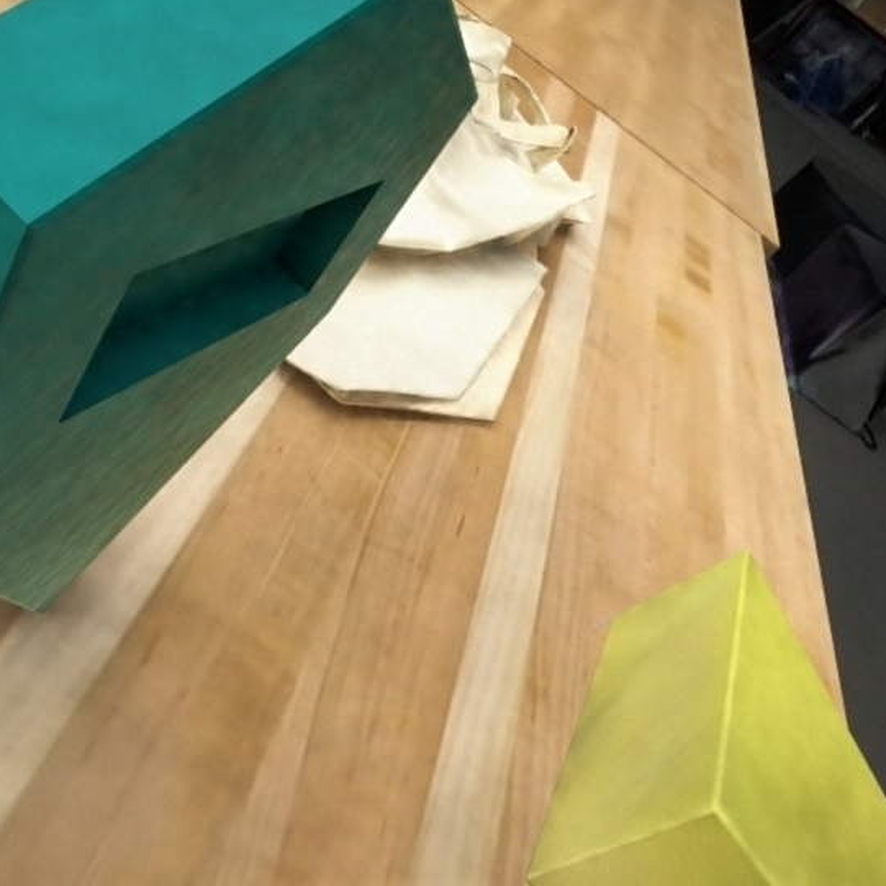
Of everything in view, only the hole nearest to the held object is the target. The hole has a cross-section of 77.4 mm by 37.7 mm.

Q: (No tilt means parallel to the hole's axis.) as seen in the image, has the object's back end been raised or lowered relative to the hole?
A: it's been lowered.

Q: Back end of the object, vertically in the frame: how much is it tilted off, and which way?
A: 8°, down
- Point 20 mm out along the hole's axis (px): (311, 357)
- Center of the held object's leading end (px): (651, 689)
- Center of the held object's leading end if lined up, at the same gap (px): (652, 688)
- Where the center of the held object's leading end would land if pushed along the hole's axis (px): (239, 288)
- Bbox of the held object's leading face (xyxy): [522, 547, 748, 878]
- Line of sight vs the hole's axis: 73°

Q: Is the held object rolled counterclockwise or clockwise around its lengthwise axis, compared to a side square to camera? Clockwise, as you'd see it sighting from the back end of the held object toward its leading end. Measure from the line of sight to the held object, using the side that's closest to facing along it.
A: Counterclockwise

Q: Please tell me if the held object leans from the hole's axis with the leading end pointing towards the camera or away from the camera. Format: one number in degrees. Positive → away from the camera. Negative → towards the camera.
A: -8
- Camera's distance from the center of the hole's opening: 19.0 cm
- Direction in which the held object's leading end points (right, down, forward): [-0.62, -0.79, -0.03]
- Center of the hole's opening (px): (240, 287)

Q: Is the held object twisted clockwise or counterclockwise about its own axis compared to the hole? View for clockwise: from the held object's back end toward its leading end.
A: Clockwise
